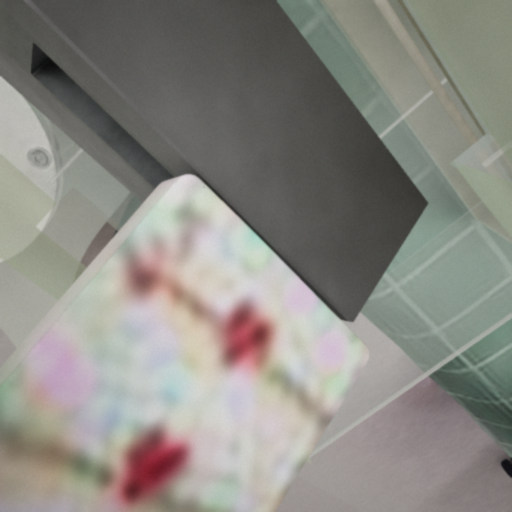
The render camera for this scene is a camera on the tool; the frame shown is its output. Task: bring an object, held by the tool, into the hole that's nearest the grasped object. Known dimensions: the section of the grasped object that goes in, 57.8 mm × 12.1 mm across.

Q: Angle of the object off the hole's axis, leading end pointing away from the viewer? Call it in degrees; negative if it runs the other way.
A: -1
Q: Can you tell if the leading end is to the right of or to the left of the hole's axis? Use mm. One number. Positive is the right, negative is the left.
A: 31.7
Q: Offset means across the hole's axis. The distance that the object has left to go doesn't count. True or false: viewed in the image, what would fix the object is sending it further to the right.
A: False
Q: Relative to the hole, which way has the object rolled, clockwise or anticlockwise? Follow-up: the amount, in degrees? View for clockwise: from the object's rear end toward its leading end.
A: Clockwise, 1°
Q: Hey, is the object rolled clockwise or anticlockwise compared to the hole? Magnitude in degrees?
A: Clockwise, 1°
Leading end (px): [278, 267]
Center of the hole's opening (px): [157, 176]
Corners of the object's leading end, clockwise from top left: [169, 175], [190, 168], [373, 347], [339, 335]
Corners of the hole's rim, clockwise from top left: [32, 41], [271, 270], [239, 265], [30, 73]
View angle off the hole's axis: 74°
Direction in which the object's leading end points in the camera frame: [0.58, -0.77, 0.25]
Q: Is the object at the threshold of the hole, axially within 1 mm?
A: Yes
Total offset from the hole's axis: 32.2 mm
